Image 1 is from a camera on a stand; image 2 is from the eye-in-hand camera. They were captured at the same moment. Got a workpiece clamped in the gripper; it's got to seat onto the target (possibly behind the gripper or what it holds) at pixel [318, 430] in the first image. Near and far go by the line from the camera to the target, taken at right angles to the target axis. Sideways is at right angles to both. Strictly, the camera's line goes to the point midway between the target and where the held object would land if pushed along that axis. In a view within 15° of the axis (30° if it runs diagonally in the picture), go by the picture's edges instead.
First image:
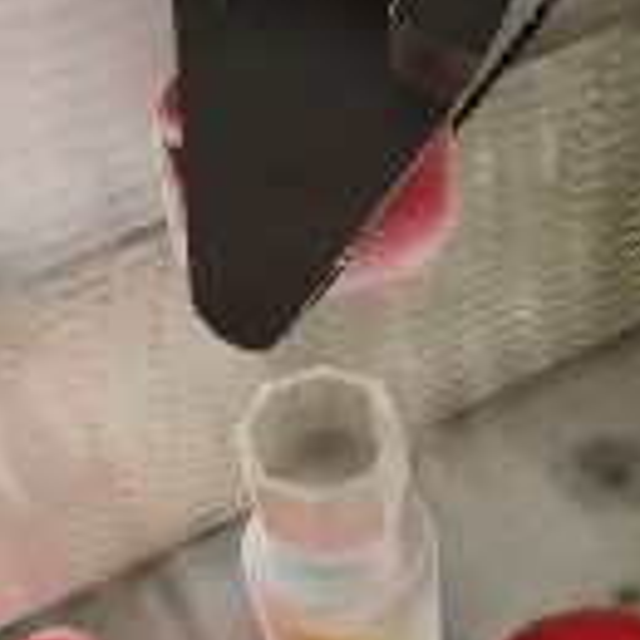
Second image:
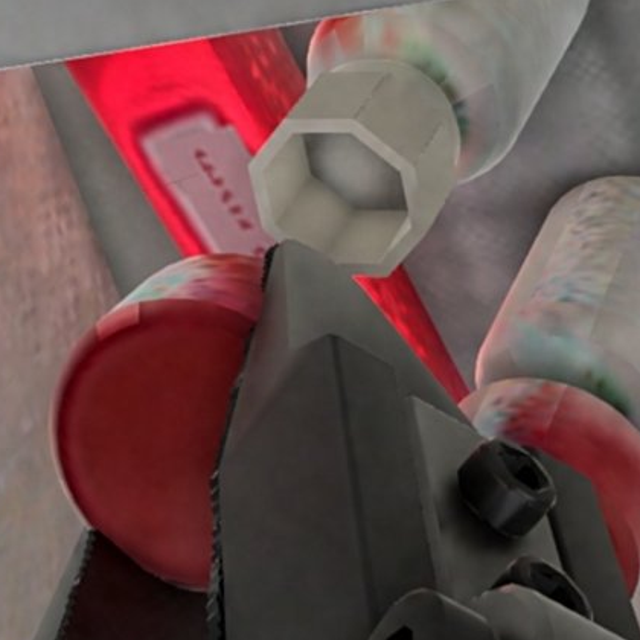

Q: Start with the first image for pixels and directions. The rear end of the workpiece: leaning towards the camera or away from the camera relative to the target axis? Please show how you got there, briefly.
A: If it were straight, the workpiece would be seen about 48° from end-on
It's seen about 63° from end-on
Its rear end leans 63 - 48 = 15° away from the camera, so its leading end points towards the camera
=> Away
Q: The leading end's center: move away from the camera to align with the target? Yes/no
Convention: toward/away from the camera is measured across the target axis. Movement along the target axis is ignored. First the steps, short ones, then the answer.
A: The first image: leading end at [309, 231], target at [318, 430]
The second image: leading end at [240, 388], target at [336, 198]
Let g be the gap along the axis, d the offset away from the first image's camera, and s the offset to the right in the first image
s ≈ 2.0 mm
In the first image it looks 16.3 mm out along the axis: 0.6 g + 0.8 d - 0.01 s = 16.3
In the second image it looks 16.9 mm out along the axis: 0.6 g - 0.72 d - 0.36 s = 16.9
Solving: g = 28.3 mm, d = -0.9 mm
=> Yes
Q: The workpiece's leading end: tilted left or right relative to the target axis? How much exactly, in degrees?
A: 4° left
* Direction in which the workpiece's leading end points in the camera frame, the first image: [0.11, 0.84, 0.54]
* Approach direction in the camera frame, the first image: [0.17, 0.65, 0.74]
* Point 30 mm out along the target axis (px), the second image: [208, 385]
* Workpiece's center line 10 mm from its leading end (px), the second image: [199, 437]
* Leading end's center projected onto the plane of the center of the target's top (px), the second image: [357, 210]
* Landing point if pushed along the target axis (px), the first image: [339, 433]
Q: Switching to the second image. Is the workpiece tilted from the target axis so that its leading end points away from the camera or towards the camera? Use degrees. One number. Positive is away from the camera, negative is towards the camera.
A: 16
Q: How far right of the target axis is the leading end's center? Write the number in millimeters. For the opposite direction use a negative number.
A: 2.2
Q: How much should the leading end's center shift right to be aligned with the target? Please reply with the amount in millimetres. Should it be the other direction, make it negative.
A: -2.2
